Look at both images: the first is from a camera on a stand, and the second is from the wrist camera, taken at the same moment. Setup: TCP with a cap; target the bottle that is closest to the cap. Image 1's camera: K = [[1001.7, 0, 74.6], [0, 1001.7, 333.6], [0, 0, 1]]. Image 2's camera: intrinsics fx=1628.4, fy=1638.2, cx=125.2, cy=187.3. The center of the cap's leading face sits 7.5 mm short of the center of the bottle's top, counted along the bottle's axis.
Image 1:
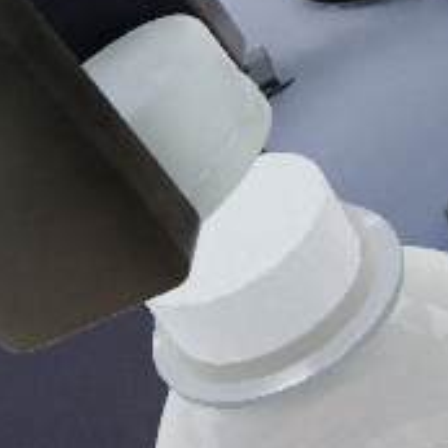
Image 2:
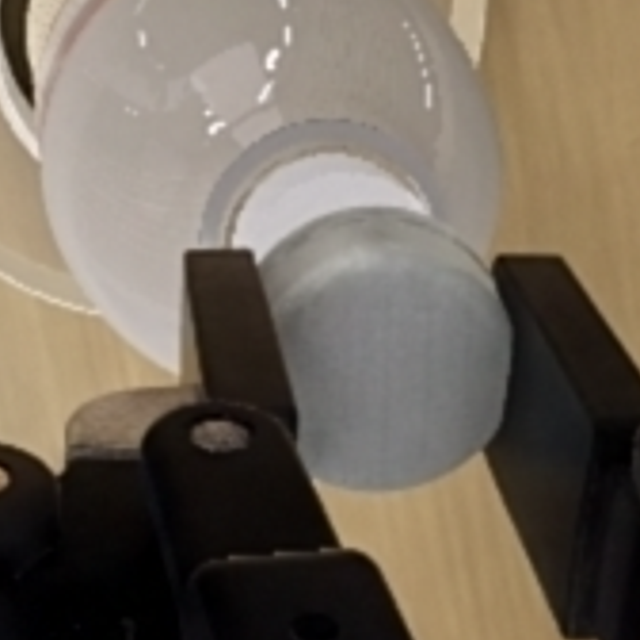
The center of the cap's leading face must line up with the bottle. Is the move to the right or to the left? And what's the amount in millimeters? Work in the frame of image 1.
4.0 mm right

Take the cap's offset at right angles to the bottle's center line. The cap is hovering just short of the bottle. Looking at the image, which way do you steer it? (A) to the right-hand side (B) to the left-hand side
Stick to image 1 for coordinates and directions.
A

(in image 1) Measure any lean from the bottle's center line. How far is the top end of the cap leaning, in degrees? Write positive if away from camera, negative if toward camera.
+6°

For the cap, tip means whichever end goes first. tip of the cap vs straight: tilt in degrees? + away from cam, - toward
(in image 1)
-6°

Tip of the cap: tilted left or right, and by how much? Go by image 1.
Right by 5°

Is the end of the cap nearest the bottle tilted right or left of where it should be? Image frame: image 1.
right

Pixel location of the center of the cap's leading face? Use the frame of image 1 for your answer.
x=152, y=191

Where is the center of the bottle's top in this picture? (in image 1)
x=222, y=225

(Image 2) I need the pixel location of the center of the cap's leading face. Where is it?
x=367, y=328

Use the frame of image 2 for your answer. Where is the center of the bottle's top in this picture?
x=343, y=272

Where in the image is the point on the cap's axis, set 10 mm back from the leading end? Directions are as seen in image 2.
x=382, y=373

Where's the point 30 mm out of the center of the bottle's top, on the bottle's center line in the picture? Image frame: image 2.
x=410, y=368

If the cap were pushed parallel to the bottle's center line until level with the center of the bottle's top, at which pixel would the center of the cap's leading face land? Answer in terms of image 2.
x=352, y=306

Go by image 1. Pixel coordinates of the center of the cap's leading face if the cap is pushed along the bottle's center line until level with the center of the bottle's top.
x=188, y=243
